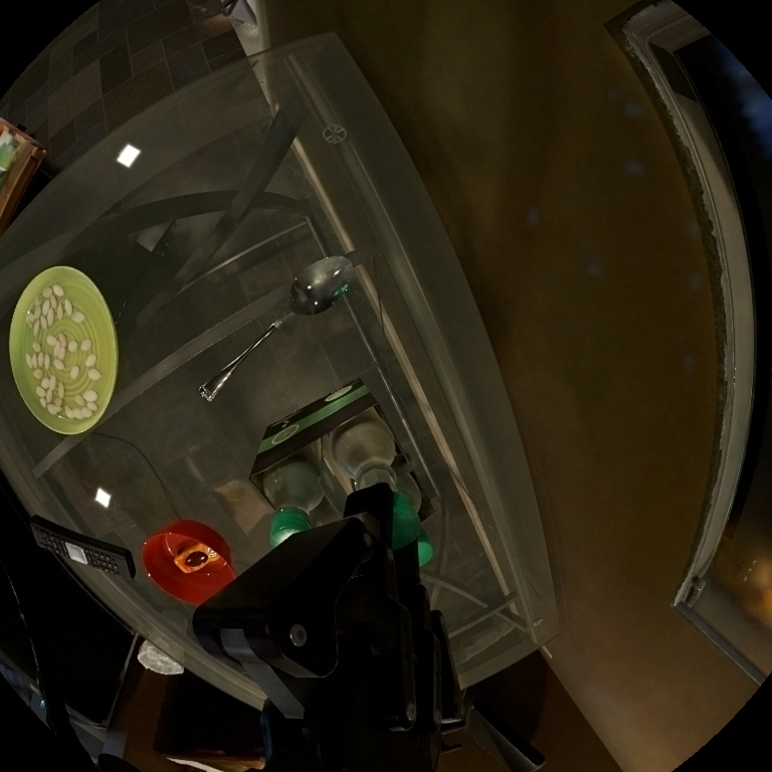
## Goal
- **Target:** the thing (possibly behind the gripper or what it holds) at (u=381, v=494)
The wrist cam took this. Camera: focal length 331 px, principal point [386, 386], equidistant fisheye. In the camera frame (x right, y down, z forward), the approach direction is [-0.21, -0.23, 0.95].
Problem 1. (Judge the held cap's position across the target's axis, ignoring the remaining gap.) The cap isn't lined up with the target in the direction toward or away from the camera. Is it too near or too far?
Too near

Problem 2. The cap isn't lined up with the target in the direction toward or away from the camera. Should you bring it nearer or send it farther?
Farther

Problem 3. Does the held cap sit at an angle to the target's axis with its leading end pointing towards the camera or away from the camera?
towards

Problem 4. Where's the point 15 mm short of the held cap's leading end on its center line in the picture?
[394, 529]

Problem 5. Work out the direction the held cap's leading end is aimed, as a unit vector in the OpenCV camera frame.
[-0.22, -0.30, 0.93]

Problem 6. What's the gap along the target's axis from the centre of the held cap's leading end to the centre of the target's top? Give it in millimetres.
22.6 mm

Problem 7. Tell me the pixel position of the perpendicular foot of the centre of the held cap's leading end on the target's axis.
[390, 517]

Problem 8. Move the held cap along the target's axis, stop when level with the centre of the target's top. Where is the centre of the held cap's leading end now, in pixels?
[378, 488]
